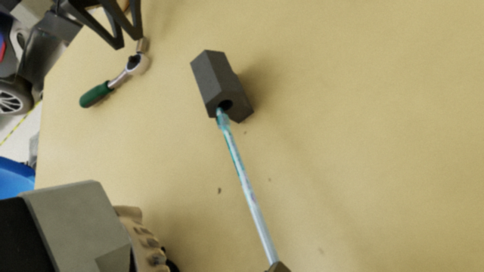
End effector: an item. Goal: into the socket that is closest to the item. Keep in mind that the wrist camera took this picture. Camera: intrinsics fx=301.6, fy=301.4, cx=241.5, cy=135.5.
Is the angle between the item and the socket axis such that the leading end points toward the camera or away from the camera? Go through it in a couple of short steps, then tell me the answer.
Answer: Leading end at (218, 109)
50 mm back along its center line: (236, 158)
If it were straight, that would be at (238, 161)
The difference has a component of 3.2 px toward the camera
At about 0.67 px/mm, that's 3.2 / 0.67 = 4.8 mm
Its tail end leans asin(4.8 / 50) = 6° that way, so its leading end points away from the camera
Answer: away

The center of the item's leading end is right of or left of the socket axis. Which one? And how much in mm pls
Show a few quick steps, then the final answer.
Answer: Leading end at (218, 109), socket at (225, 105)
Gap along the axis ≈ 1.8 mm
Pushed straight in, it lands at (218, 107)
Its miss has a component of 7.8 px left
Scale that way ≈ 1.24 px/mm
Offset = 7.8 / 1.24 = 6.3 mm
Answer: left, 6.3 mm
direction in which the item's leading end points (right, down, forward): [-0.30, -0.73, 0.61]
